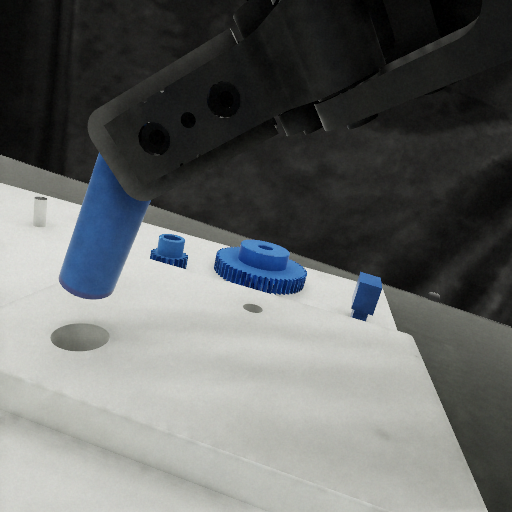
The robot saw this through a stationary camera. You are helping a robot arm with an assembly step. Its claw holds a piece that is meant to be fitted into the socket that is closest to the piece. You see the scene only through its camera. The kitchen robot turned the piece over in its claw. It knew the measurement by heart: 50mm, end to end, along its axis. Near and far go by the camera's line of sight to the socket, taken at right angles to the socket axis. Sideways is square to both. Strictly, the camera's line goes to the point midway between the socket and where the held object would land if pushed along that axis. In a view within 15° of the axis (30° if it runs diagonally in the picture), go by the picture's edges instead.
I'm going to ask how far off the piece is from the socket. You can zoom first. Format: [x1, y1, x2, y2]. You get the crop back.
[0, 130, 270, 400]
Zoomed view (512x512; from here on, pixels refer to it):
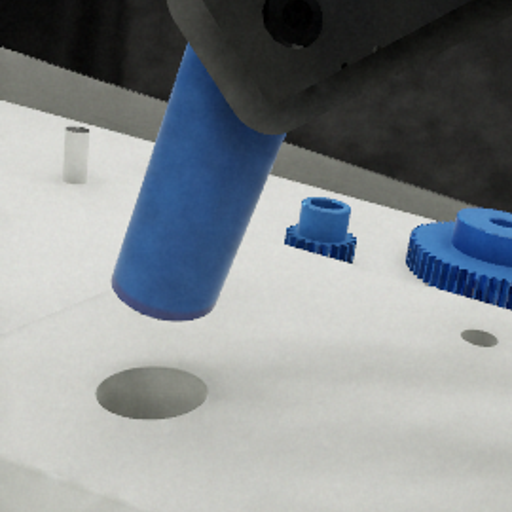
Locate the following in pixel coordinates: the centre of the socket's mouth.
x=153, y=390
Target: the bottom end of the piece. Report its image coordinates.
x=165, y=290
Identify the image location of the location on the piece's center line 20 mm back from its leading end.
x=203, y=187
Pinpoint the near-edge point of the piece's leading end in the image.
x=159, y=322
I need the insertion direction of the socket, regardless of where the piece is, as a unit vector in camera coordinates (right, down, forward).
[-0.22, 0.94, 0.28]
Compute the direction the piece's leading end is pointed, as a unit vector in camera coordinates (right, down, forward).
[-0.46, 0.80, 0.38]
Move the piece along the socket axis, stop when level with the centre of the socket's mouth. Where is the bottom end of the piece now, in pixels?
x=155, y=390
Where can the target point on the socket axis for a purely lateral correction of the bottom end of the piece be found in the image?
x=163, y=291
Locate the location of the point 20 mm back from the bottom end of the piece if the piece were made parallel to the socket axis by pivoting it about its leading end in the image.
x=176, y=171
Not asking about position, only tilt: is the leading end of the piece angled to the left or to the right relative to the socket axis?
Left
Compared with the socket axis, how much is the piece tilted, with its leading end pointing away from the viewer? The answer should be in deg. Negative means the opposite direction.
13
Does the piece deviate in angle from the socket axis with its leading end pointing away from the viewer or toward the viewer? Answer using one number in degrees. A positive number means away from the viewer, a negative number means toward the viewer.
13
